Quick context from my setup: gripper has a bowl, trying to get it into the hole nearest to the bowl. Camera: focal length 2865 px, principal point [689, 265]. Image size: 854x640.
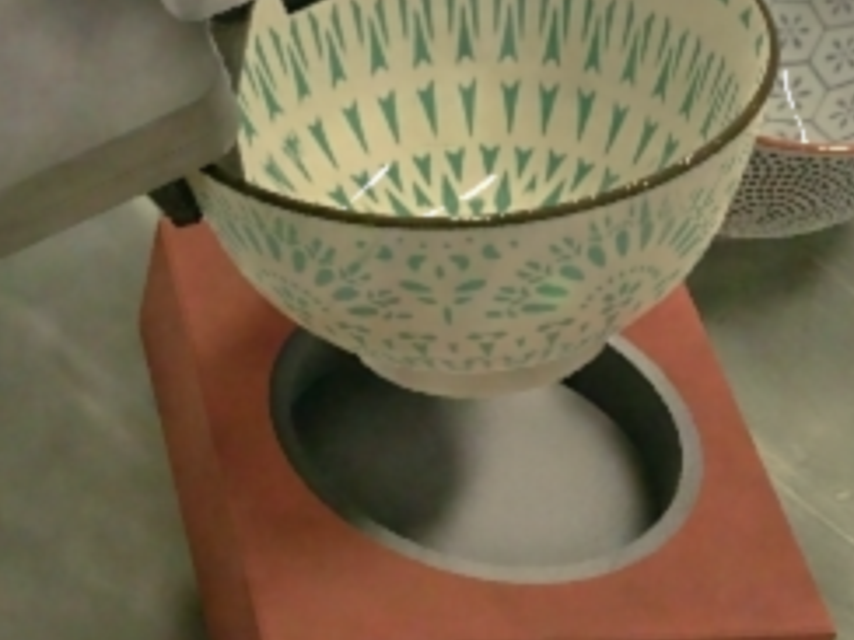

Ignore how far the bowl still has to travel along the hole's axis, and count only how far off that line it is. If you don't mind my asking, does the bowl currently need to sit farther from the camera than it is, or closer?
closer
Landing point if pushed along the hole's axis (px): [459, 396]
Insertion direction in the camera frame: [-0.26, 0.76, 0.60]
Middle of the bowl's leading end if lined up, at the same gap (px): [512, 344]
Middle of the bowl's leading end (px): [482, 318]
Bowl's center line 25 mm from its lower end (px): [475, 213]
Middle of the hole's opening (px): [488, 422]

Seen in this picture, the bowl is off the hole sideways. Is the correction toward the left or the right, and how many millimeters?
Toward the right, 7.0 mm

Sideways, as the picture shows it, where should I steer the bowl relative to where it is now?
Further right
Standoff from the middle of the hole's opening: 20.9 mm
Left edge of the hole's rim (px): [294, 365]
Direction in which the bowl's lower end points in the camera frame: [0.01, 0.82, 0.57]

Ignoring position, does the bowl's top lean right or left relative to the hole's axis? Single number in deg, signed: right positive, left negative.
-16

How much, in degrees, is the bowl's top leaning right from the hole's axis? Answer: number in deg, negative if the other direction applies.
-16

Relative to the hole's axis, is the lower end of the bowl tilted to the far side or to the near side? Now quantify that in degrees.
1° to the near side
